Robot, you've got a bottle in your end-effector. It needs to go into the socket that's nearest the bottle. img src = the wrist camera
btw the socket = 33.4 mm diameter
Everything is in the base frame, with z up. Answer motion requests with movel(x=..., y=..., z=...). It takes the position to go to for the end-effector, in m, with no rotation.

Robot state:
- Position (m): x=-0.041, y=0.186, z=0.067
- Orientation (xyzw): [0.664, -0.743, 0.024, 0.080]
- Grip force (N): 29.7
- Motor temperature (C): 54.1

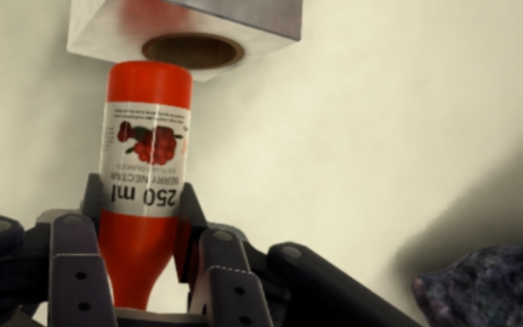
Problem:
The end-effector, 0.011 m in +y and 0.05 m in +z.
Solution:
movel(x=-0.041, y=0.197, z=0.117)
